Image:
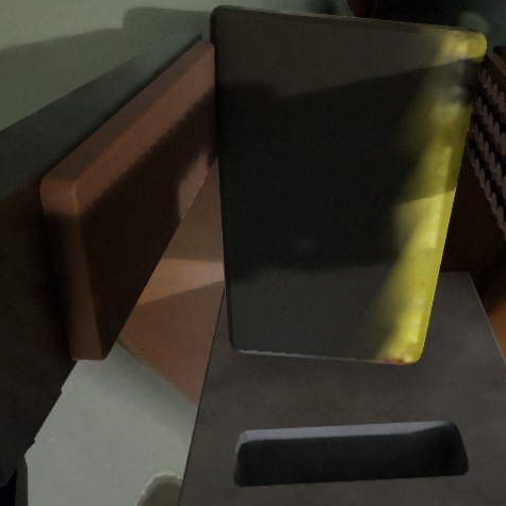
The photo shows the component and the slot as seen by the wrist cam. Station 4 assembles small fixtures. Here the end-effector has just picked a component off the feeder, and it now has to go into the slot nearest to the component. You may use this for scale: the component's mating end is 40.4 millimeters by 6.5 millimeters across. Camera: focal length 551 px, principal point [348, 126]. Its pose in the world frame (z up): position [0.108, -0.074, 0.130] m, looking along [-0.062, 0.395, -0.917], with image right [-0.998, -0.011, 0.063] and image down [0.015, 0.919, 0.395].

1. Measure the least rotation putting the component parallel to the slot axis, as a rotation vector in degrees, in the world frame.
[-10, 0, 4]

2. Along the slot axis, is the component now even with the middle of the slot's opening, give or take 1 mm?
No

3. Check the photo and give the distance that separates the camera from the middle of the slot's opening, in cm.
12.7 cm

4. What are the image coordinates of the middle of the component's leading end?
[325, 353]

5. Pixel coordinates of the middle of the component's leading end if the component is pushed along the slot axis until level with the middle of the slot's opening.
[325, 416]

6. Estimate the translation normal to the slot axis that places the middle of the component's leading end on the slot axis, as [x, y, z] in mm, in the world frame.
[-4.8, 0.0, 8.3]

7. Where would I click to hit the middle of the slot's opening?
[350, 452]

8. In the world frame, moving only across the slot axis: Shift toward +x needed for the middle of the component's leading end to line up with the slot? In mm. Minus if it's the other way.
-4.8

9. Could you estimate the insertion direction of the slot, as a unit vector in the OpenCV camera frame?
[-0.01, 0.92, 0.39]

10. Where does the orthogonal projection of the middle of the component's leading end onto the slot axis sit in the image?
[352, 386]

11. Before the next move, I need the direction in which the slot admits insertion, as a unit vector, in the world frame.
[0.00, 1.00, 0.00]

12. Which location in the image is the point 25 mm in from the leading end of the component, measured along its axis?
[333, 237]

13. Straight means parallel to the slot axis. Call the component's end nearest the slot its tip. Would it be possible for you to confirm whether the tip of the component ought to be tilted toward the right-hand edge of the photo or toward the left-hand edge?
It ought to be tilted toward the right-hand edge.

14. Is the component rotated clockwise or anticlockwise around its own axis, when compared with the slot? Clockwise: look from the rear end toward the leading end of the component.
Clockwise

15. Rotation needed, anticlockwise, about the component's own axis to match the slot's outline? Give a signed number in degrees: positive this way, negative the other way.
4.1

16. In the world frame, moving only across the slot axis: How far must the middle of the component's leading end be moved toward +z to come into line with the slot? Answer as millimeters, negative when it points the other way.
8.3

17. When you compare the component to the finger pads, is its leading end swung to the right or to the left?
Left

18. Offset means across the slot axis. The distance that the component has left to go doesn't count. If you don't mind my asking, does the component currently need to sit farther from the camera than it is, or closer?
closer

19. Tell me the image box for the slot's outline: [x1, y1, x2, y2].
[230, 420, 472, 488]

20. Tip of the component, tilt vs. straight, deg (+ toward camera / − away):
9.8°

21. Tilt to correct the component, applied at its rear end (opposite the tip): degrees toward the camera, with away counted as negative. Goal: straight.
9.8°

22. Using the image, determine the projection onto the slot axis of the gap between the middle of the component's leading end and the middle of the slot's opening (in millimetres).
17.8

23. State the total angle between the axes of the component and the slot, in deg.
10.5
